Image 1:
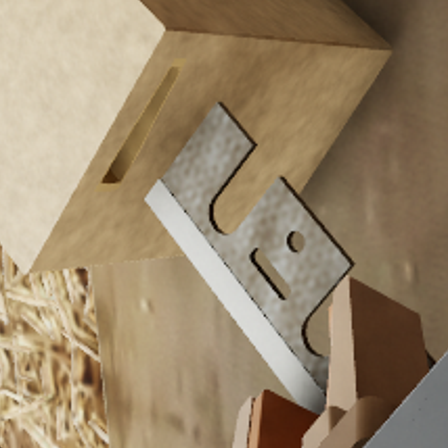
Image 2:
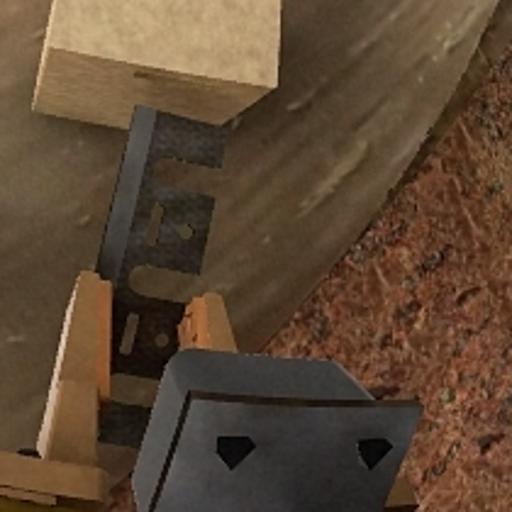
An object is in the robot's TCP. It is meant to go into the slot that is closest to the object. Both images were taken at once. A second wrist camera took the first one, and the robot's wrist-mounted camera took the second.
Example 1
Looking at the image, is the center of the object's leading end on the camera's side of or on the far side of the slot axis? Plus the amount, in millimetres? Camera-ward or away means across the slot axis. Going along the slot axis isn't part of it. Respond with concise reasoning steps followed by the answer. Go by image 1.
Image 1: leading end at (183, 151), slot at (142, 126)
Image 2: leading end at (182, 116), slot at (185, 83)
Let g be the gap along the axis, d the offset away from image 1's camera, and s the offset to the right in image 1
s ≈ 2.4 mm
In image 1 it looks 8.0 mm out along the axis: 0.83 g + 0.55 d = 8.0
In image 2 it looks -0.1 mm across the axis (right is positive): -0.71 d + 0.7 s = -0.1
Solving: g = 8.0 mm, d = 2.5 mm
Answer: Far side, 2.5 mm
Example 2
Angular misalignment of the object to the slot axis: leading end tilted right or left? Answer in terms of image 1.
Right
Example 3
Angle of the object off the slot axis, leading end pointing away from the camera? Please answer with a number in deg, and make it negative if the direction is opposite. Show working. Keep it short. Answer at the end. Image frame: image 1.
If it were straight, the object would be seen about 58° from end-on
It's seen about 63° from end-on
Its back end leans 63 - 58 = 5° away from the camera, so its leading end points towards the camera
Answer: -5
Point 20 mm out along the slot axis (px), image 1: (207, 199)
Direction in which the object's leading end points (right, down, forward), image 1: [-0.60, -0.69, 0.41]
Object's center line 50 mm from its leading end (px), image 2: (138, 311)
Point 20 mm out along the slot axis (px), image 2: (177, 160)
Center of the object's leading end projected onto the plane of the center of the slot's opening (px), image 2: (185, 87)
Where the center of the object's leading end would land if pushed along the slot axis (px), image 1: (158, 123)
